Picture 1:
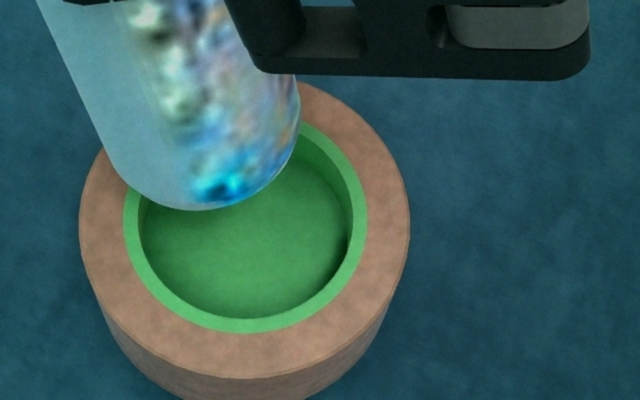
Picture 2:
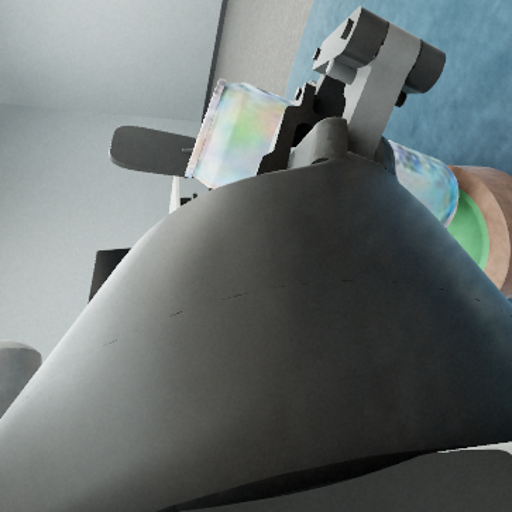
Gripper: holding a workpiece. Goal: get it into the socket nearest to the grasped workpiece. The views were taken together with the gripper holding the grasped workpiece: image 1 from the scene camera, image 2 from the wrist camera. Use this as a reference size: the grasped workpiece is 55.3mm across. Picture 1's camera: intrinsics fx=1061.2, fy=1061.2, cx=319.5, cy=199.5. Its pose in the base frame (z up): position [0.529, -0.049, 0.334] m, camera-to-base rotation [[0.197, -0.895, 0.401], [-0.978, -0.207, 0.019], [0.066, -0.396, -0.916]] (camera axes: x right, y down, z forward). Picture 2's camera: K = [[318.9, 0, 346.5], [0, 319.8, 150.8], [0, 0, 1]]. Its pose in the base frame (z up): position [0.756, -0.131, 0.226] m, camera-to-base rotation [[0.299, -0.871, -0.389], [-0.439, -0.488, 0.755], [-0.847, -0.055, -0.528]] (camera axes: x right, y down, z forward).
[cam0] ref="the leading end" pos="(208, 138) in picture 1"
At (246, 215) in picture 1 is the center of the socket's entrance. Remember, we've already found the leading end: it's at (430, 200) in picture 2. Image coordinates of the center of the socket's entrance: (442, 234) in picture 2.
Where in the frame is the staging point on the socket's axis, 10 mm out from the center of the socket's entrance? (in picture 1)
(246, 201)
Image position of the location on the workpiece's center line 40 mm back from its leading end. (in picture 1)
(176, 40)
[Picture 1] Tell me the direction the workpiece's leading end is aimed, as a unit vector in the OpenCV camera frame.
[0.12, 0.58, 0.81]
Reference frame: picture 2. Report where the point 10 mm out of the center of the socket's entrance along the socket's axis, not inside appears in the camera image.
(432, 235)
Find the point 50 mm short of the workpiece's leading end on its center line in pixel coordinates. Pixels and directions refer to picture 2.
(368, 180)
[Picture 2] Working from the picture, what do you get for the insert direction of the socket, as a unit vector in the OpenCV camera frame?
[0.85, 0.06, 0.53]
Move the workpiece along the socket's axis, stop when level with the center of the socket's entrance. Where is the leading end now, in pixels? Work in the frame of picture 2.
(438, 200)
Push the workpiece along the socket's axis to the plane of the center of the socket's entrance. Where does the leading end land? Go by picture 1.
(209, 151)
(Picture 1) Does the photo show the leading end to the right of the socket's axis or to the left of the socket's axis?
left
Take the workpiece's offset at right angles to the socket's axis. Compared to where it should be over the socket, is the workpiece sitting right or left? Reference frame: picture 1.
left
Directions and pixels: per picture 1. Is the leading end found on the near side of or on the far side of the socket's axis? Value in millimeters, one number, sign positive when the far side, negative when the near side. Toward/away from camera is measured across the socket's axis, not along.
21
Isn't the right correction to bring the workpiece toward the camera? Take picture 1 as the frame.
Yes
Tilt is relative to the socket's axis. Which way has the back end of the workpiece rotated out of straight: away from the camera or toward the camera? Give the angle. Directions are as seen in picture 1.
Away from the camera, 13°
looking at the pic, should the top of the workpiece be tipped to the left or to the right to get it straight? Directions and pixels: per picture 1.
right
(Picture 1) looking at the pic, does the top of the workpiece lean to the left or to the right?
left
